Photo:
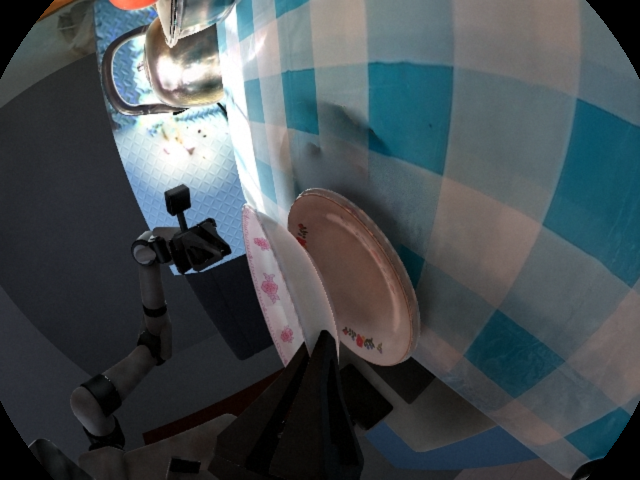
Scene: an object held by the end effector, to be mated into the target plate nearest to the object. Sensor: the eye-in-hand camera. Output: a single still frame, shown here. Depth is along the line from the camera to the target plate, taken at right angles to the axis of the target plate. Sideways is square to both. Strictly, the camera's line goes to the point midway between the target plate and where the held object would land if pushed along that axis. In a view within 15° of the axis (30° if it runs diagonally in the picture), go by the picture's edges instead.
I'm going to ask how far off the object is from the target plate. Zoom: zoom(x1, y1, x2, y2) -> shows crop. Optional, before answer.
zoom(220, 90, 520, 390)
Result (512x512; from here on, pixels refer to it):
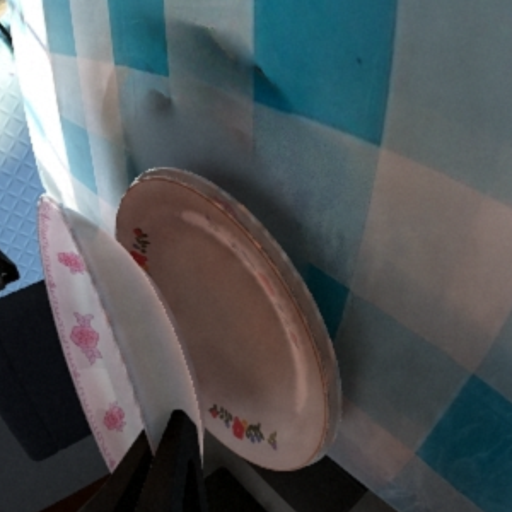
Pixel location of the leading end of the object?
(153, 358)
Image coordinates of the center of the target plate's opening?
(200, 333)
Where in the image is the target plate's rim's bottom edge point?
(275, 460)
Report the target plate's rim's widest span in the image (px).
309 px
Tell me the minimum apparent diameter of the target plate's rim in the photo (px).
138 px
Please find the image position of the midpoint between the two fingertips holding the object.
(176, 415)
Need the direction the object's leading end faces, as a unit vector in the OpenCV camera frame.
[0.89, -0.25, 0.38]
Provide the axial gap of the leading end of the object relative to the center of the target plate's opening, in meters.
0.028 m
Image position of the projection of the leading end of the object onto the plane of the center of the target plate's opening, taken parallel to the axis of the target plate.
(198, 332)
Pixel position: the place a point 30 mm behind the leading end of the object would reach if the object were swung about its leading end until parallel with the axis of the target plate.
(101, 387)
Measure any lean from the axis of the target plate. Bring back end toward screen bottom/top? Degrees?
Toward screen bottom, 10°
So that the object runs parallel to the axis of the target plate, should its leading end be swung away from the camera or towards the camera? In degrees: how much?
0°
